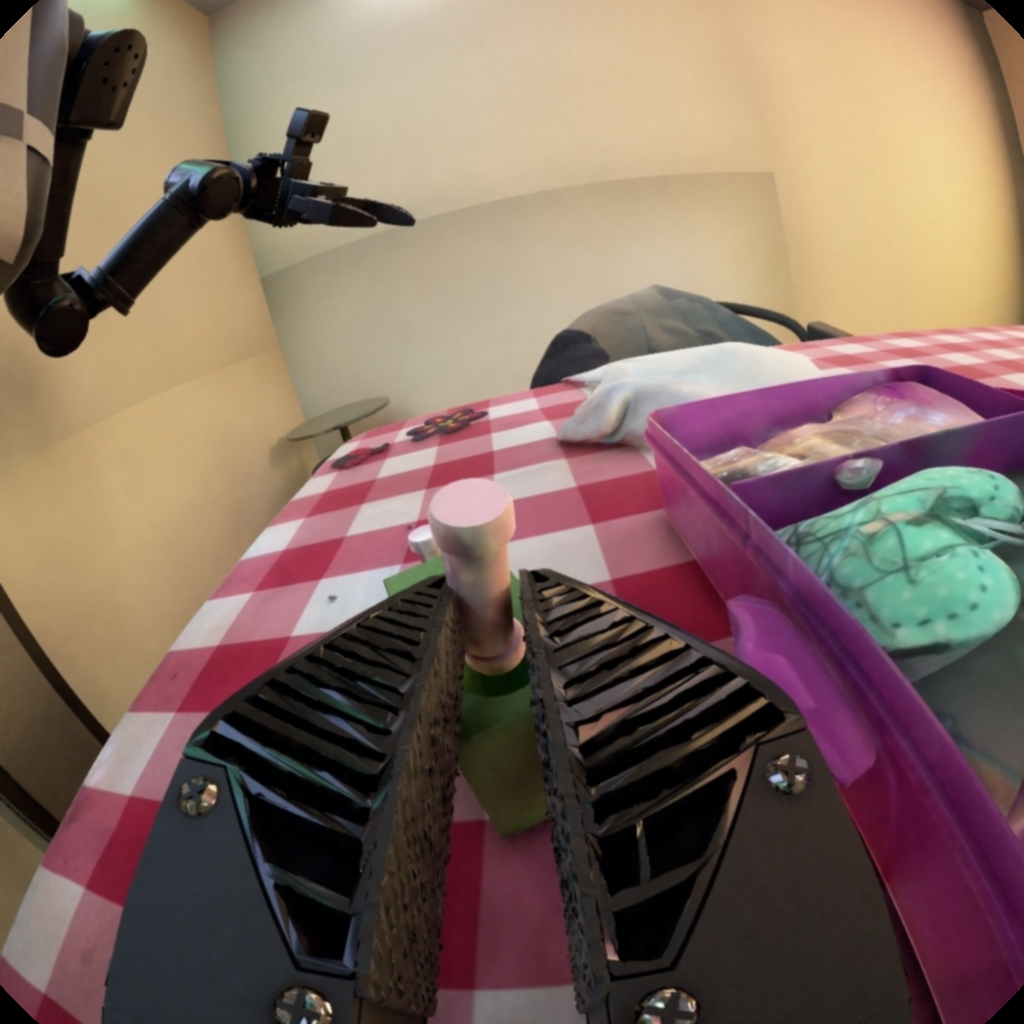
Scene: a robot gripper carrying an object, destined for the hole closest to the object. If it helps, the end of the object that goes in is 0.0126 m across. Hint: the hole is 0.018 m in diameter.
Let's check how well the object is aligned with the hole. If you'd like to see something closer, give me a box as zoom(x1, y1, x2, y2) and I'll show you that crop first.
zoom(310, 420, 610, 720)
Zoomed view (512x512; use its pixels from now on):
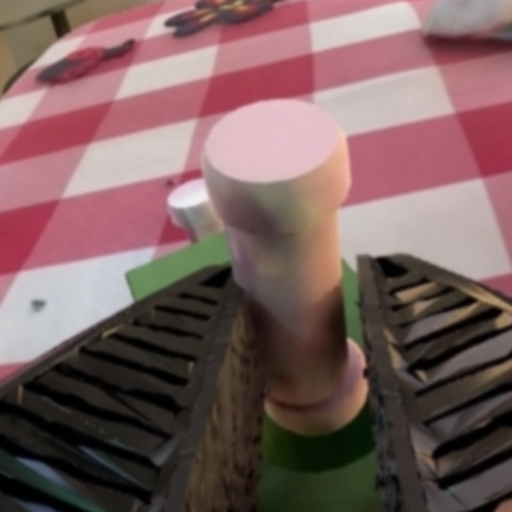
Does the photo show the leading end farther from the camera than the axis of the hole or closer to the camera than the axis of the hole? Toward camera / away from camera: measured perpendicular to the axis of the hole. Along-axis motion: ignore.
Farther
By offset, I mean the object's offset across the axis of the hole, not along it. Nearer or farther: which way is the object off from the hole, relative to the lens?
Farther
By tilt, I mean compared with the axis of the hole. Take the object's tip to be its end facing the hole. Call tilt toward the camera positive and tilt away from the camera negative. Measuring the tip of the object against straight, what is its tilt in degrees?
-15°
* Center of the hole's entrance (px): (325, 415)
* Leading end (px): (315, 395)
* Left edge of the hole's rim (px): (252, 439)
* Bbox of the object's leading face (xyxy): [262, 354, 368, 440]
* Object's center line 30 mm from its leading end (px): (287, 215)
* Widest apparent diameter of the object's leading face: 106 px
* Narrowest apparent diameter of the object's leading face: 85 px
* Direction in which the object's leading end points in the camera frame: [0.06, 0.76, 0.64]
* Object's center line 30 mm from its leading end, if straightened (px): (241, 179)
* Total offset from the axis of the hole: 1.7 mm
